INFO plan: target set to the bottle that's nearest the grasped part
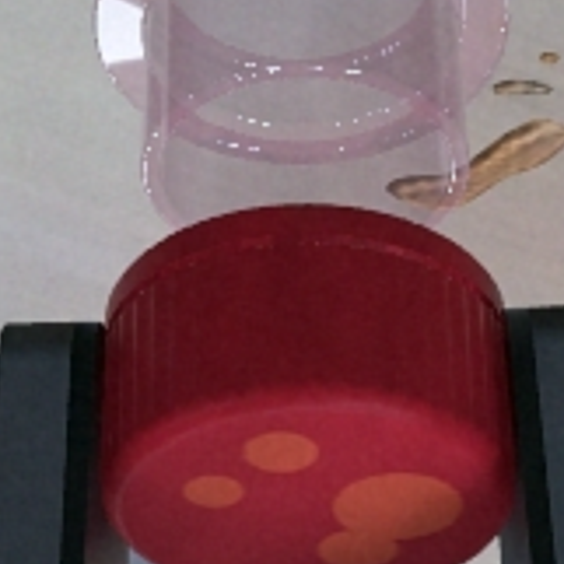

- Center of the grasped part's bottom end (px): [306, 328]
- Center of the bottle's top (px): [305, 177]
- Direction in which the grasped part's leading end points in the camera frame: [-0.01, -0.82, 0.57]
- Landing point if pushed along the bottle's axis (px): [305, 204]
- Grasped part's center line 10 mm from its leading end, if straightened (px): [307, 446]
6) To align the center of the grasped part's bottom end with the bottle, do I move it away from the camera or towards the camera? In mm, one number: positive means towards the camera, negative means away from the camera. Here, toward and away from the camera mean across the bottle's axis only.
3.3
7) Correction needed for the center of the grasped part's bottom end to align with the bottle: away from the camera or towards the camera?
Towards
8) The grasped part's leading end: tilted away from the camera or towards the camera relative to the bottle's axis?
Away
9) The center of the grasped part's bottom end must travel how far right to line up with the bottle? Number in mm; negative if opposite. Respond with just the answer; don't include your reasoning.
0.1
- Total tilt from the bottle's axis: 2.4°
